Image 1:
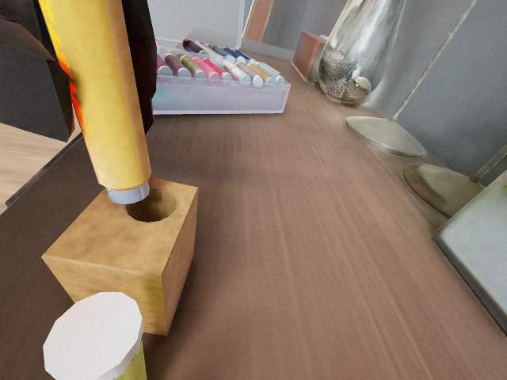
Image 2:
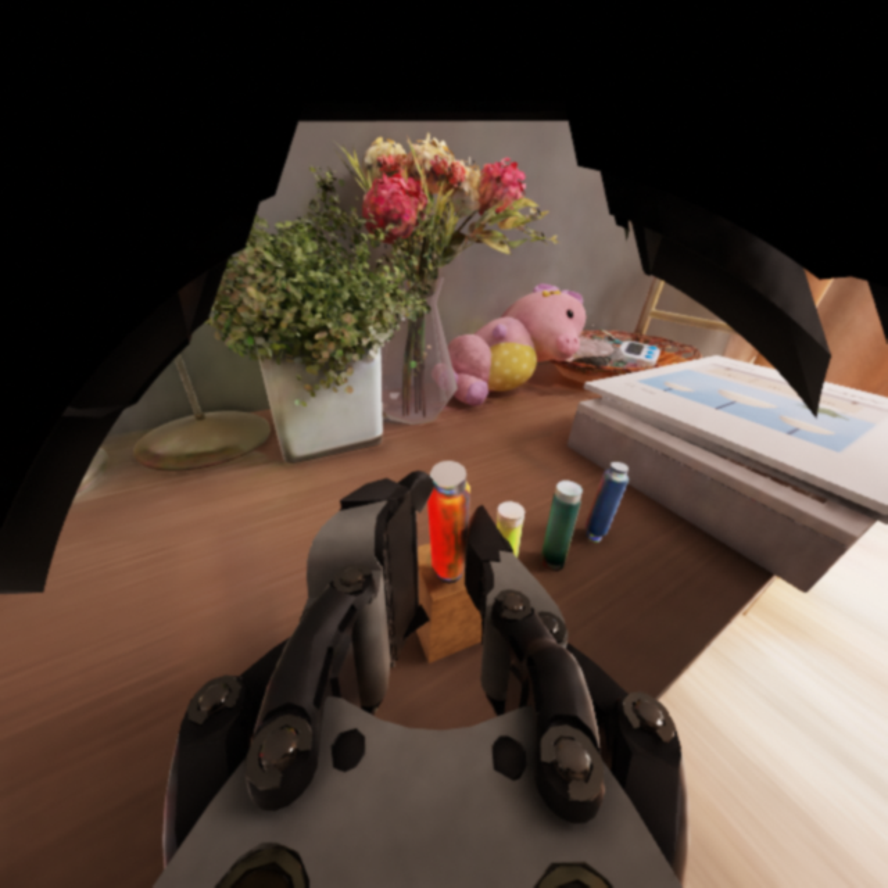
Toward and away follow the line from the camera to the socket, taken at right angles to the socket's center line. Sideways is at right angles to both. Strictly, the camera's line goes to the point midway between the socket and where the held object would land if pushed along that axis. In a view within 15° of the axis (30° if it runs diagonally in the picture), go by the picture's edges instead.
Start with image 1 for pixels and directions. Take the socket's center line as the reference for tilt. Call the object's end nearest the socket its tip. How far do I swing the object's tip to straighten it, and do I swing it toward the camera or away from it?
10°, away from the camera
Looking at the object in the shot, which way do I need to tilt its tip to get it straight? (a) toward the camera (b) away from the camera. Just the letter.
b
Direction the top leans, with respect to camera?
Away from the camera.
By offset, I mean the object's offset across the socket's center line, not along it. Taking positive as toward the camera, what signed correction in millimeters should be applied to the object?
+5.0 mm
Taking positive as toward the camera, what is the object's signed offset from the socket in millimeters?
-5.0 mm
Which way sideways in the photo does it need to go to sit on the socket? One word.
right
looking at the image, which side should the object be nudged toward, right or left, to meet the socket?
right
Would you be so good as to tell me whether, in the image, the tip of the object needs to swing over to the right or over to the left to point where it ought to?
It needs to swing 3° over to the left.
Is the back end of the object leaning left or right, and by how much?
Left, 3°
